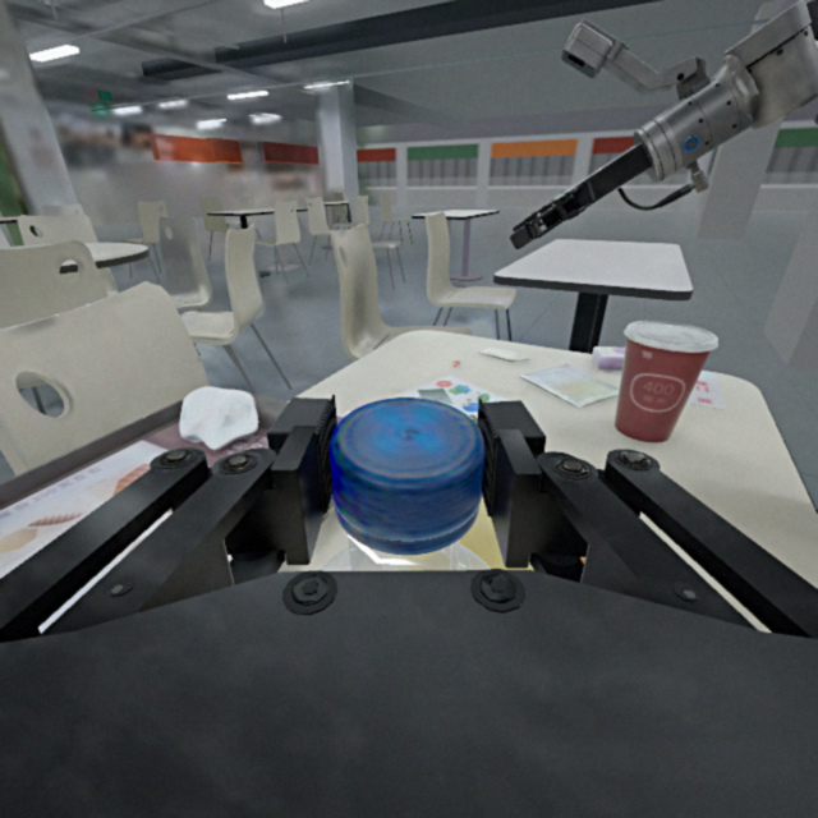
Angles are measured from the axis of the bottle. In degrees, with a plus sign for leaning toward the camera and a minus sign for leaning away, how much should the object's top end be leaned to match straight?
-3.8°
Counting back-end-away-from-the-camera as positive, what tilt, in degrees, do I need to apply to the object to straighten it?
3.8 degrees
